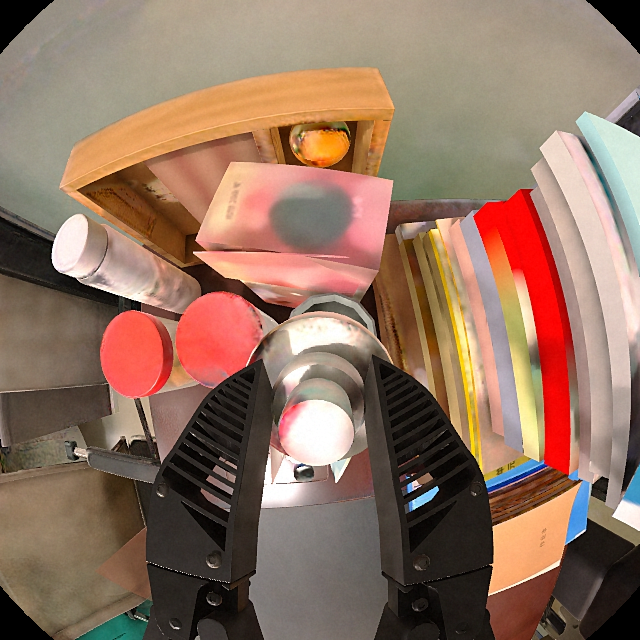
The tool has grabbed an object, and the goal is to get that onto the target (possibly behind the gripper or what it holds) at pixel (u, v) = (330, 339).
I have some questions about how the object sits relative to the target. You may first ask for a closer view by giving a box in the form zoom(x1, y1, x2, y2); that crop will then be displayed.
zoom(180, 220, 440, 480)
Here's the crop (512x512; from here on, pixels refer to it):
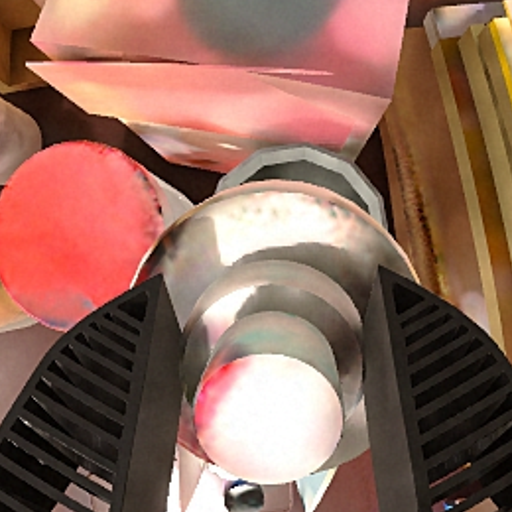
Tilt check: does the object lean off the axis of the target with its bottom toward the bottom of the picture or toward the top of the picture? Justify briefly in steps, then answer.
Bottom at (277, 315)
50 mm back along its center line: (269, 407)
If it were straight, that would be at (269, 347)
The difference has a component of 61.2 px toward the bottom of the picture
At about 6.88 px/mm, that's 61.2 / 6.88 = 8.9 mm
Its upper end leans asin(8.9 / 50) = 10° that way, so its bottom points toward the top of the picture
So: Up
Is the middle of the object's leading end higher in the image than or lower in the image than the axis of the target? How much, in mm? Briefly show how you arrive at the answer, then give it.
Bottom at (277, 315), target at (296, 234)
Gap along the axis ≈ 34.8 mm
Pushed straight on, it lands at (280, 304)
Its miss has a component of 69.7 px toward the bottom of the picture
Scale that way ≈ 3.46 px/mm
Offset = 69.7 / 3.46 = 20.1 mm
So: Lower, 20.1 mm
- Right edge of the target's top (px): (389, 234)
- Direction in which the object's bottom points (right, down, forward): [0.03, -0.06, 1.00]
